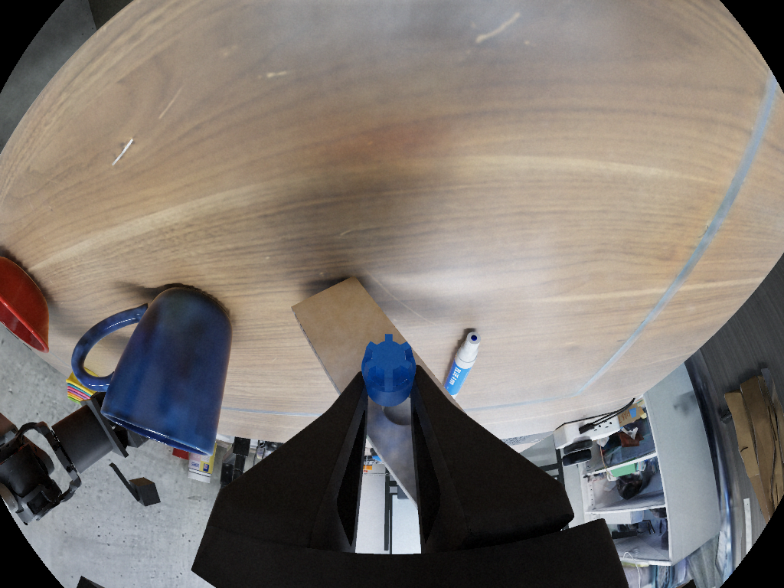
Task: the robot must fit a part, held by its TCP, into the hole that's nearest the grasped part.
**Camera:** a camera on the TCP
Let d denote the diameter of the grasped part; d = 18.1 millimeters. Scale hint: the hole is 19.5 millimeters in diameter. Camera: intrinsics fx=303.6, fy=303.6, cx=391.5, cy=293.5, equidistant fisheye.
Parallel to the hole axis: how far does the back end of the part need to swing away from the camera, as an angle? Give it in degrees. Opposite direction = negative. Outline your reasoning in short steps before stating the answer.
If it were straight, the part would be seen about 22° from end-on
It's seen about 19° from end-on
Its back end leans 22 - 19 = 3° nearer to the camera, so its leading end points further from the camera
=> 3
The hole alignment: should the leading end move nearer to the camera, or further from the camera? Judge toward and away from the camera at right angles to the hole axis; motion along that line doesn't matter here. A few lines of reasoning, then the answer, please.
Leading end at (388, 385), hole at (403, 404)
Gap along the axis ≈ 19.8 mm
Pushed straight in, it lands at (389, 401)
Its miss has a component of 3.0 px further from the camera
Scale that way ≈ 2.09 px/mm
Offset = 3.0 / 2.09 = 1.4 mm
=> Nearer
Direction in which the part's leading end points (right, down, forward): [-0.01, 0.59, 0.81]
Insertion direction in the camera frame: [0.01, 0.63, 0.78]
